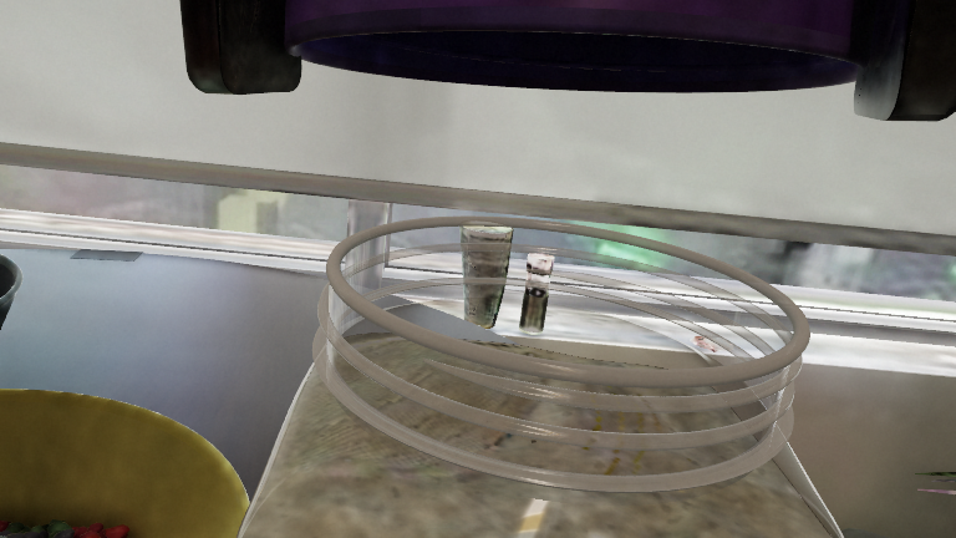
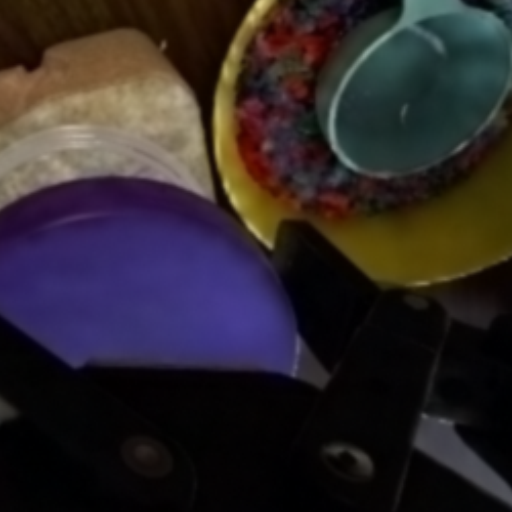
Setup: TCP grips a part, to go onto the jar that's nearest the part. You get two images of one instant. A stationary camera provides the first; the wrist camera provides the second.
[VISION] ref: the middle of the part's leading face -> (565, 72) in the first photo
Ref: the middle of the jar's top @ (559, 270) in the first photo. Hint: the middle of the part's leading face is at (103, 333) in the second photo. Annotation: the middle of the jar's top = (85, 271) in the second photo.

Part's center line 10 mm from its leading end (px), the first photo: (569, 11)
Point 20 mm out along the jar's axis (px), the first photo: (574, 164)
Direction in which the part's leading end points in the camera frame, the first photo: [-0.05, 0.98, 0.19]
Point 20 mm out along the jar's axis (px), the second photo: (87, 305)
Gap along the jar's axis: 0.0358 m
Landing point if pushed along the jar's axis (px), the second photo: (96, 266)
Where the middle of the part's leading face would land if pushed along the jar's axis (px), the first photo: (539, 269)
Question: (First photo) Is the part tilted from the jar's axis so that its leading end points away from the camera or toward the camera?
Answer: Toward
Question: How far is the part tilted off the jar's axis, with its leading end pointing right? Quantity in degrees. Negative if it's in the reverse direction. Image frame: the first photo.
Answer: 4
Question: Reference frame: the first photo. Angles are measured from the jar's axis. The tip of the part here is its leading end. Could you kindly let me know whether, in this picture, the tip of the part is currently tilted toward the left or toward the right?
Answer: The tip is tilted toward the right.
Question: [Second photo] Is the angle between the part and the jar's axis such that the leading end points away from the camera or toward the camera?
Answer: Toward
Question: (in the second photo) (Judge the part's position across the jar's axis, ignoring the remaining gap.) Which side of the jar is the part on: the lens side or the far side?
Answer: the lens side
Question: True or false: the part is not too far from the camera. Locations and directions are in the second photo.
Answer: True
